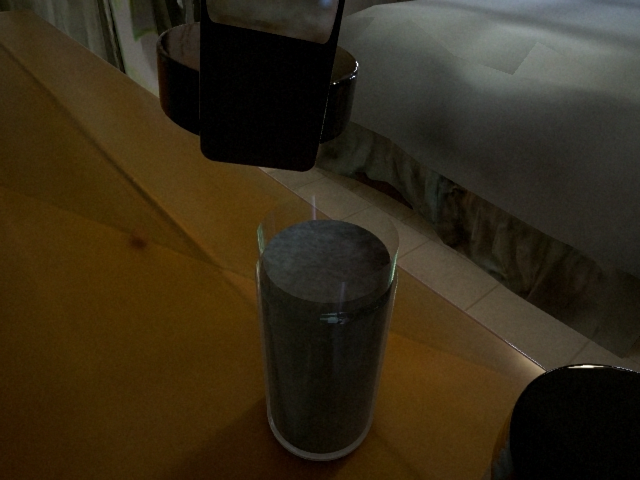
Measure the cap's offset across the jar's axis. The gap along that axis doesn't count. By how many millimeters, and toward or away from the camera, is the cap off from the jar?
7 mm away from the camera.

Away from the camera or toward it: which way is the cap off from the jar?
away

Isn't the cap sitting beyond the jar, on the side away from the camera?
Yes

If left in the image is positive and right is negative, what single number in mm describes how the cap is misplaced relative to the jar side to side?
+17 mm

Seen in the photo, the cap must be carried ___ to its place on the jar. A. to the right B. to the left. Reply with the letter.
A

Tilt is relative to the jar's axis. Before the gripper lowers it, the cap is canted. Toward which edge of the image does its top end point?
Right
